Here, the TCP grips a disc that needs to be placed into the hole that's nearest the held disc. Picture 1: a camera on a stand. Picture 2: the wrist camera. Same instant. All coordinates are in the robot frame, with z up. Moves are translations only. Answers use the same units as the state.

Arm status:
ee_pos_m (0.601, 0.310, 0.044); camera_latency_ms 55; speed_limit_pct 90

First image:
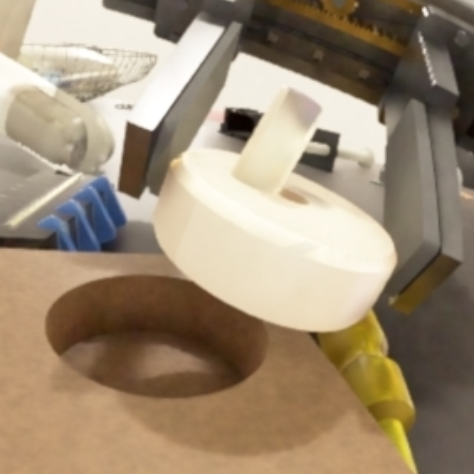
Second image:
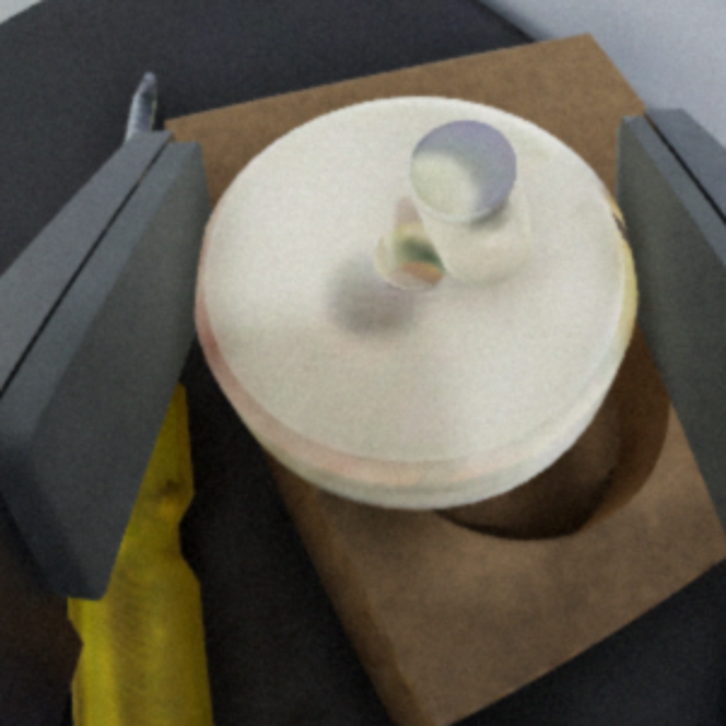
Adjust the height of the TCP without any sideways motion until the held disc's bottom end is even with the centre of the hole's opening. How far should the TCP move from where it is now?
(0.000, 0.000, -0.016)
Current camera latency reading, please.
55 ms
